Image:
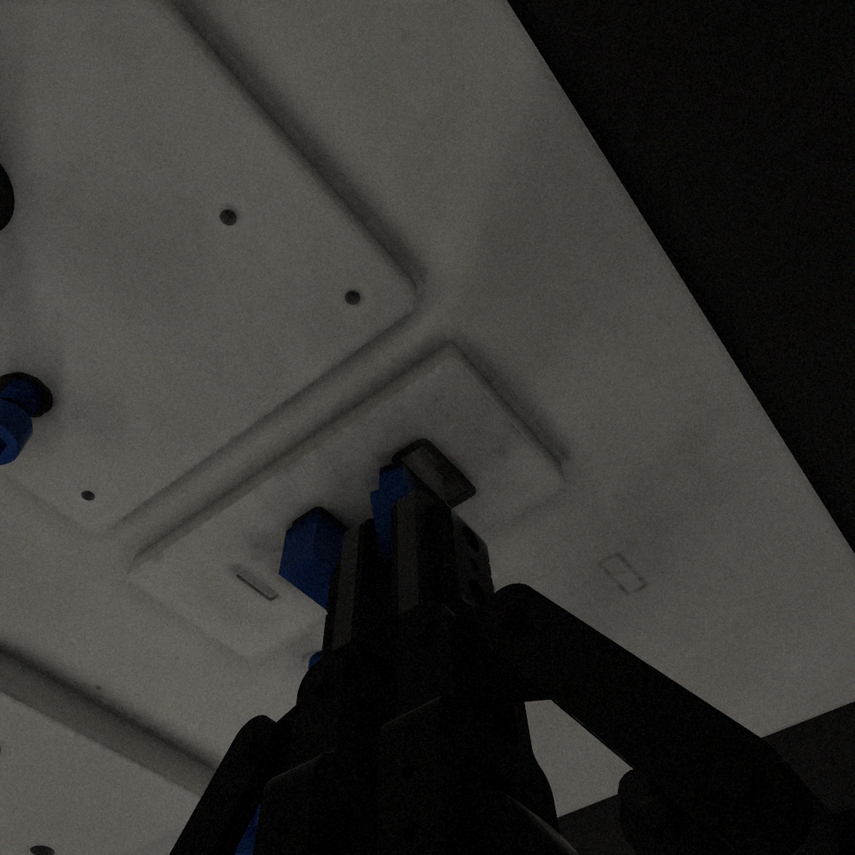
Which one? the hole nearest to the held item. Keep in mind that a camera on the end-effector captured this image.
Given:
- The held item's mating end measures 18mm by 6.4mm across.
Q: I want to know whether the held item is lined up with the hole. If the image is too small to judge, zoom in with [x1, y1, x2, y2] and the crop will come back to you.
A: [320, 380, 510, 570]
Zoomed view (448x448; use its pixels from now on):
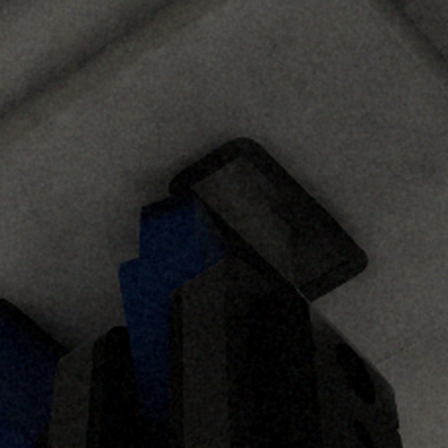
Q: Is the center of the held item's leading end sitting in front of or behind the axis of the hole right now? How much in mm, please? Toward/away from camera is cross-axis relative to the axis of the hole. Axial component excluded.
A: Behind, 3.7 mm
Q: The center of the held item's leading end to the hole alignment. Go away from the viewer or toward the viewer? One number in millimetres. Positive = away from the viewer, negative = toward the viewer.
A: -3.7
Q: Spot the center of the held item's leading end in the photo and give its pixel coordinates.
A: (201,255)
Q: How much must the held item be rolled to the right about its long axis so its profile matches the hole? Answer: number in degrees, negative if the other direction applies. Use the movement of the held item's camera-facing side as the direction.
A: -14
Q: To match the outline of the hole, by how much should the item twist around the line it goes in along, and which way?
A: Anticlockwise, 14°.
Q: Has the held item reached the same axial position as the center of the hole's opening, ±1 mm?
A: Yes
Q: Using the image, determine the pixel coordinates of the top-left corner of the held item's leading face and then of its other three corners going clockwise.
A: (140,207), (194,188), (260,300), (208,318)
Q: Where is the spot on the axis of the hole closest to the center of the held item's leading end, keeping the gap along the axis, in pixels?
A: (270,227)
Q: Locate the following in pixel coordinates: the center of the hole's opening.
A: (270,225)
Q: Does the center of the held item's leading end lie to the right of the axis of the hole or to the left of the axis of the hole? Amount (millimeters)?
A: Left, 7.7 mm
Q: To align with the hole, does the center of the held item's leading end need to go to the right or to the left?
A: Right
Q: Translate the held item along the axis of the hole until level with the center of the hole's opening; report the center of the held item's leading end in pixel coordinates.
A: (201,252)
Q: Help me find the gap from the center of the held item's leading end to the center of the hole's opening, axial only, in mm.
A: 0.4 mm
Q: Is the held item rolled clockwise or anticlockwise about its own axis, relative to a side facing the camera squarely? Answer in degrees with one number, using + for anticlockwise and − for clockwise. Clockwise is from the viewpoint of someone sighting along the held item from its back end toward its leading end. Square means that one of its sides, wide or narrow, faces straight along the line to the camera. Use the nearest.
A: 24
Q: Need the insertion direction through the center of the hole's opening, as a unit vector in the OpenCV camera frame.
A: [-0.03, -0.59, 0.81]
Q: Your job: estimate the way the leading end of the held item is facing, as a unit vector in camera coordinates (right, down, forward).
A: [-0.03, -0.59, 0.80]
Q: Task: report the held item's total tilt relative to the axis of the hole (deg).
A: 1°
